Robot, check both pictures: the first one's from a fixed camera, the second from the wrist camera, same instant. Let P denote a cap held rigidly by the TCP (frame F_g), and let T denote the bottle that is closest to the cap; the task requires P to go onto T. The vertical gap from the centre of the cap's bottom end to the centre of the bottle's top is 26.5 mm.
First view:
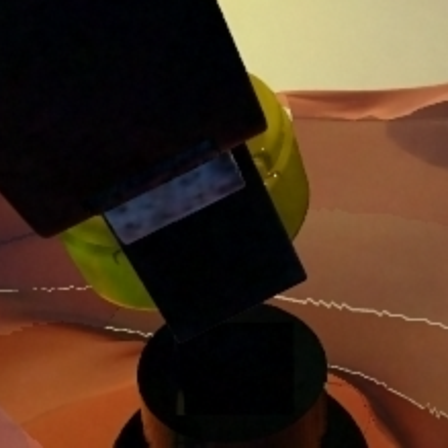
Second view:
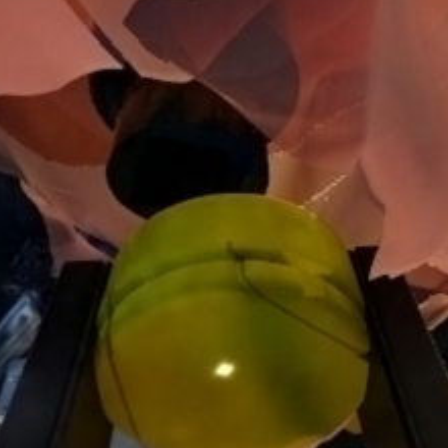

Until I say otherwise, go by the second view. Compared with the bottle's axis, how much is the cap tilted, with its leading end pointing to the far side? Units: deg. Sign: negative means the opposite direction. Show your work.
If it were straight, the cap would be seen about 61° from end-on
It's seen about 46° from end-on
Its tail end leans 61 - 46 = 15° to the near side, so its leading end points to the far side
Answer: 15
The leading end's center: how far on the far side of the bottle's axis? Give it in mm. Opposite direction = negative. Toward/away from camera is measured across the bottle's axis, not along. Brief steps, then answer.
The second view: leading end at (233, 291), bottle at (188, 180)
The first view: leading end at (192, 216), bottle at (232, 366)
Let g be the gap along the axis, d the offset away from the second view's camera, and s the offset to the right in the second view
s ≈ 8.9 mm
In the second view it looks 17.6 mm out along the axis: 0.76 g + 0.64 d - 0.03 s = 17.6
In the first view it looks -4.9 mm across the axis (right is positive): 0.99 d - 0.14 s = -4.9
Solving: g = 26.6 mm, d = -3.7 mm
Answer: -3.7
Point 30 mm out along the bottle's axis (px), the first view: (223, 230)
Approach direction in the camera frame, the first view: [0.03, 0.83, 0.56]
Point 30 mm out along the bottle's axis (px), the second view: (177, 322)
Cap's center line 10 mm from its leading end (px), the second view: (234, 342)
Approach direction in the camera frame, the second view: [-0.05, -0.69, 0.72]
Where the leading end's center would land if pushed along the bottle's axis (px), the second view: (233, 169)
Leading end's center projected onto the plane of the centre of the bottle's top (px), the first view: (202, 333)
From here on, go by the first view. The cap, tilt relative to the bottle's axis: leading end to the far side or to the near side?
Far side
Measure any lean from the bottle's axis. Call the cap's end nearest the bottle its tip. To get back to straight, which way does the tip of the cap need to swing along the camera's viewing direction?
Toward the camera
